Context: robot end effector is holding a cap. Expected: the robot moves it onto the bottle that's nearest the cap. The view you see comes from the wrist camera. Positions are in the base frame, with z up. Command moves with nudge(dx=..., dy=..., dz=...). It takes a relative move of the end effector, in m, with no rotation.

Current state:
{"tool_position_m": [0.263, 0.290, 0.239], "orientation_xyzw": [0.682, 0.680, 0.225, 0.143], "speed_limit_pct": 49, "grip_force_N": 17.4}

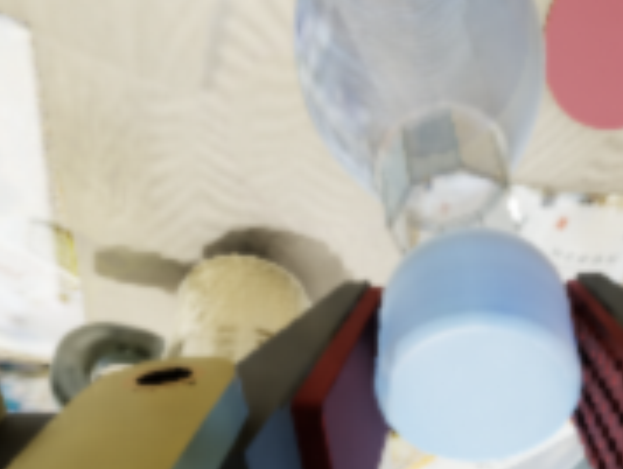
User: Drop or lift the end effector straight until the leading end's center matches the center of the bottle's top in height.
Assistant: nudge(dx=0.000, dy=0.000, dz=-0.023)
